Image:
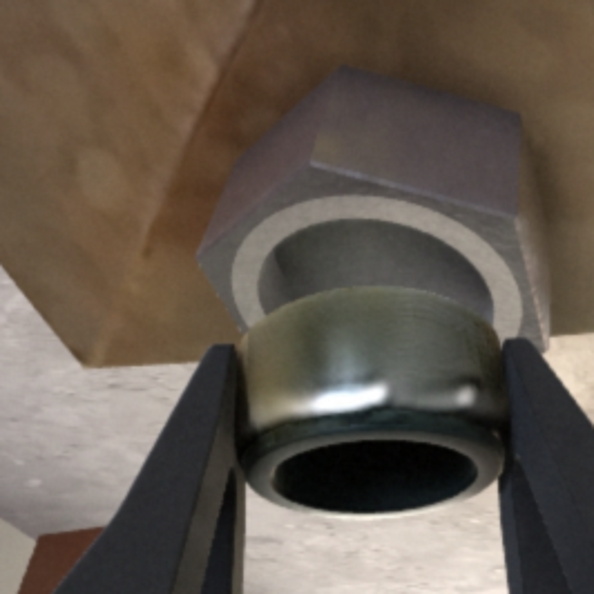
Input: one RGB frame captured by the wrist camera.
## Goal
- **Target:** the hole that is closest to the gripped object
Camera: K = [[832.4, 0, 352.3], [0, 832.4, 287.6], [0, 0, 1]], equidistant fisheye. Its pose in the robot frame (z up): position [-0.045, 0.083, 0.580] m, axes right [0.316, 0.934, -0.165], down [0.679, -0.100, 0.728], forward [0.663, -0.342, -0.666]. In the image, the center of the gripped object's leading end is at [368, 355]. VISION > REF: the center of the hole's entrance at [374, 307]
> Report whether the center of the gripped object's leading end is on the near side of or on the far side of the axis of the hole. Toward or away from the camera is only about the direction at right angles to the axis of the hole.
near side
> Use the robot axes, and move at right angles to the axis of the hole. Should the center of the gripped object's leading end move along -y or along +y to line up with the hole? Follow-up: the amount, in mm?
-y, 5 mm
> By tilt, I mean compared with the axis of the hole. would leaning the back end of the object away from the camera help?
no
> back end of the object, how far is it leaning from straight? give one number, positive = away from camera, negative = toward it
+7°
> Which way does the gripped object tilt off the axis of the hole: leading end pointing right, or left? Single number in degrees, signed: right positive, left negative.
-12
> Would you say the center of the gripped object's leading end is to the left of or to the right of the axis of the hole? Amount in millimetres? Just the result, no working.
right, 1 mm
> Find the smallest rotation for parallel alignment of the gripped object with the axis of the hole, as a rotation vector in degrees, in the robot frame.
[8, -12, 0]
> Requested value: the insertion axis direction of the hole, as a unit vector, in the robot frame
[0.00, 0.00, -1.00]
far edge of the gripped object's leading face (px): [354, 412]
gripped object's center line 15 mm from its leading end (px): [373, 459]
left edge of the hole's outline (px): [257, 284]
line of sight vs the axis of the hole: 49°
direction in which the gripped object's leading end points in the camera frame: [-0.03, -0.83, 0.56]
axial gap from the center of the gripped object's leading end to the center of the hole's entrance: 18 mm
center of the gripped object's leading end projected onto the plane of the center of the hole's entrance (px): [387, 261]
